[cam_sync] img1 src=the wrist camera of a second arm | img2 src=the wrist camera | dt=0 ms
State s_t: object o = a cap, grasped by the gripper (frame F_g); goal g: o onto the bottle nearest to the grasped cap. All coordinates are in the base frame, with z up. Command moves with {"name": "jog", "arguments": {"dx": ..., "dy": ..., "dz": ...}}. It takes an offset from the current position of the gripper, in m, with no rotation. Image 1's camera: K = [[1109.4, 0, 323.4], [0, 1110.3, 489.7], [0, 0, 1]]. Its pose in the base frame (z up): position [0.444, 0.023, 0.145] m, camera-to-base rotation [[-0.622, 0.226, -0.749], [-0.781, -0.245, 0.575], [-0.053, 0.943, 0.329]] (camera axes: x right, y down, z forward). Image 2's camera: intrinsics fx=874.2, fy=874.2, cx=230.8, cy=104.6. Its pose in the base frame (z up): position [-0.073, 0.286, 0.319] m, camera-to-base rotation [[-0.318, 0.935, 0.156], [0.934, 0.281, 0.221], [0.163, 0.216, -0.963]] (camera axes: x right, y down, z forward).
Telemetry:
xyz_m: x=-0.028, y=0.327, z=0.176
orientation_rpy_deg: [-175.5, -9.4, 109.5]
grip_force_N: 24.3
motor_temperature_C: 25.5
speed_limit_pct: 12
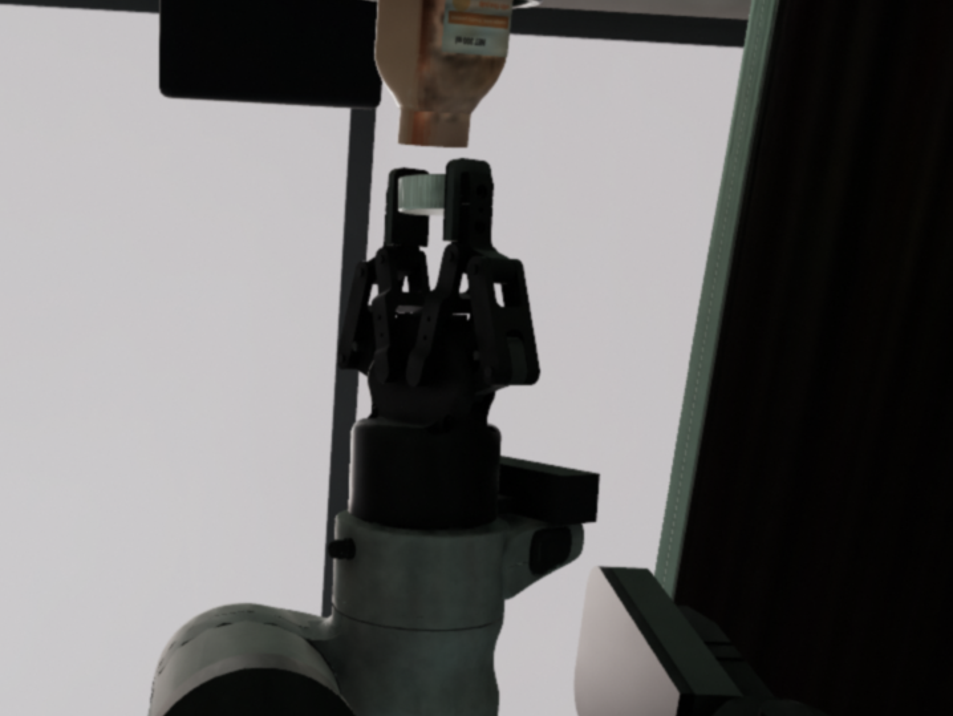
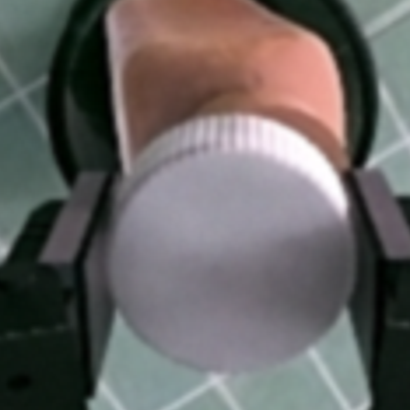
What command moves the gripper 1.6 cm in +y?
{"name": "jog", "arguments": {"dx": 0.000, "dy": 0.016, "dz": 0.000}}
